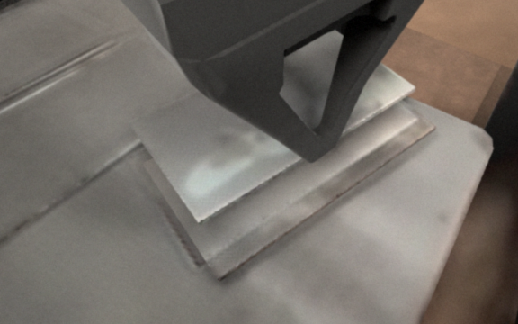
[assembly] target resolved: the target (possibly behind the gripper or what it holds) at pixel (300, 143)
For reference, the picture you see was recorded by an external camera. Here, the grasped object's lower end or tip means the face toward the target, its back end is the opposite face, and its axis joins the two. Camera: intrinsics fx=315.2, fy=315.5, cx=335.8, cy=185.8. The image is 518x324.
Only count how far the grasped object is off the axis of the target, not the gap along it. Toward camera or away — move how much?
18.8 mm toward the camera.

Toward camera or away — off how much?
18.8 mm away from the camera.

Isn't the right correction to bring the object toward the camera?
Yes

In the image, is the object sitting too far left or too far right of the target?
Left
